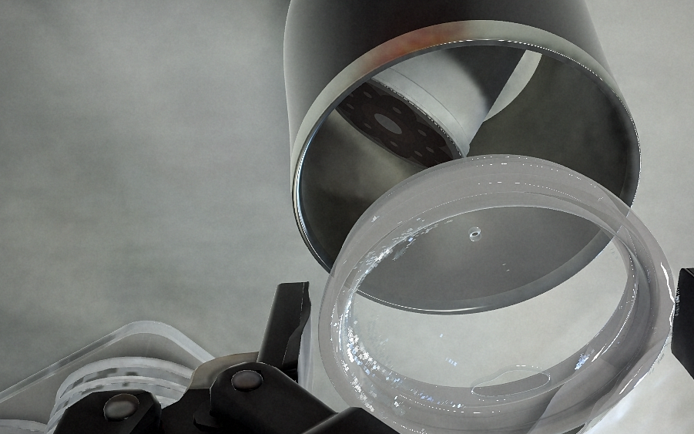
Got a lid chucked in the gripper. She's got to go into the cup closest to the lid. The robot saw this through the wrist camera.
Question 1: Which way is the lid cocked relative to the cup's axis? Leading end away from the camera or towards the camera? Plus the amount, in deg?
6° away
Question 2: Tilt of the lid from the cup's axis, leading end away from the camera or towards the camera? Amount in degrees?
6° away
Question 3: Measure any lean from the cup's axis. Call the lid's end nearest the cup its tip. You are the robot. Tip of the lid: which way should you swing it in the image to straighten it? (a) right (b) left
a
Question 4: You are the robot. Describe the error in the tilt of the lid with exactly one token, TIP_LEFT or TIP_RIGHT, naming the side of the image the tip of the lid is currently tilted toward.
TIP_LEFT
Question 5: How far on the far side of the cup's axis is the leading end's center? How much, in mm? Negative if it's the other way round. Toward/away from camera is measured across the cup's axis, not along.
22.9
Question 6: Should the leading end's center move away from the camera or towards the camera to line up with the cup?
towards
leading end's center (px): (484, 285)
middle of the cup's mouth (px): (465, 198)
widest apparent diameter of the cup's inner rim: 335 px
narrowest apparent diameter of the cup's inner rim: 257 px
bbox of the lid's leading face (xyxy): [333, 153, 632, 388]
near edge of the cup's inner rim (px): (433, 51)
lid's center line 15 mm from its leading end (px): (495, 328)
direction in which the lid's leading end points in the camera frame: [-0.04, -0.55, 0.84]
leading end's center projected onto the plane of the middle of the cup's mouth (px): (480, 268)
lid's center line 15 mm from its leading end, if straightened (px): (495, 333)
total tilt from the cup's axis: 7°
